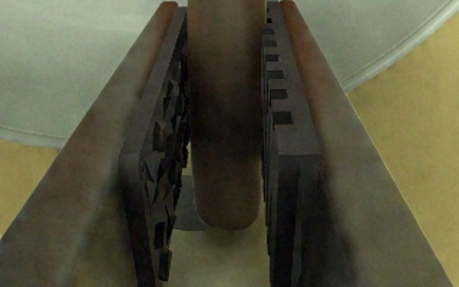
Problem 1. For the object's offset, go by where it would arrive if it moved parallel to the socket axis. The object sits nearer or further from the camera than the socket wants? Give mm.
Nearer, 5.3 mm.
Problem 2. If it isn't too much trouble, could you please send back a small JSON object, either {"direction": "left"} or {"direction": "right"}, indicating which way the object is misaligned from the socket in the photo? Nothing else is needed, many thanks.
{"direction": "right"}
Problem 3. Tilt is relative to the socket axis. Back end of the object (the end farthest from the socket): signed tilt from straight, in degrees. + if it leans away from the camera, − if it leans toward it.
-4°
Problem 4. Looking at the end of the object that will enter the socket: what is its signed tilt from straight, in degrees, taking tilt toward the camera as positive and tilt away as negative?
-4°
